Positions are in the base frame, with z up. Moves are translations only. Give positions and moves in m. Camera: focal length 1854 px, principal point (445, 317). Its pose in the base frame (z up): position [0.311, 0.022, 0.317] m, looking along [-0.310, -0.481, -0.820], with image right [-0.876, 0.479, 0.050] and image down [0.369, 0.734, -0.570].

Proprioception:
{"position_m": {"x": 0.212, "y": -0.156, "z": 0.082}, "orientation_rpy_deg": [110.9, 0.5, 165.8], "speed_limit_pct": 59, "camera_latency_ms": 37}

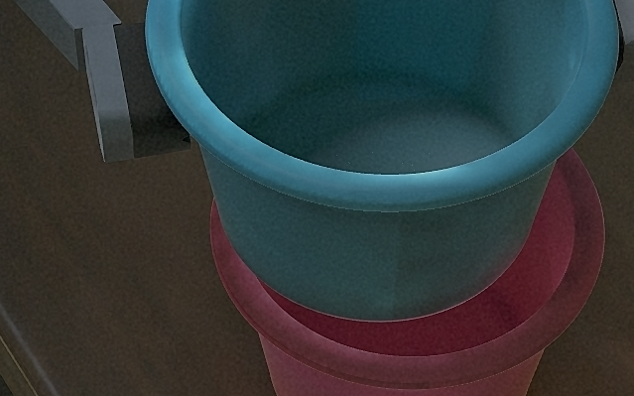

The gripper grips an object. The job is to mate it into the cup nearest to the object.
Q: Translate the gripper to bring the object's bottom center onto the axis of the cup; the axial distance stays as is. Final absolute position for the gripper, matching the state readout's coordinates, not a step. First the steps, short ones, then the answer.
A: Now at {"x": 0.212, "y": -0.156, "z": 0.082}
Move by {"x": -0.004, "y": 0.005, "z": 0.000}
x: 0.212 - 0.004 = 0.208
y: -0.156 + 0.005 = -0.151
z: 0.082 + 0.000 = 0.082
So: {"x": 0.208, "y": -0.151, "z": 0.082}

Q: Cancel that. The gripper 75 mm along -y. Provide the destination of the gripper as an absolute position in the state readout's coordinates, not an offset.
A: {"x": 0.212, "y": -0.231, "z": 0.082}

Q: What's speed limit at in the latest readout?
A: 59%
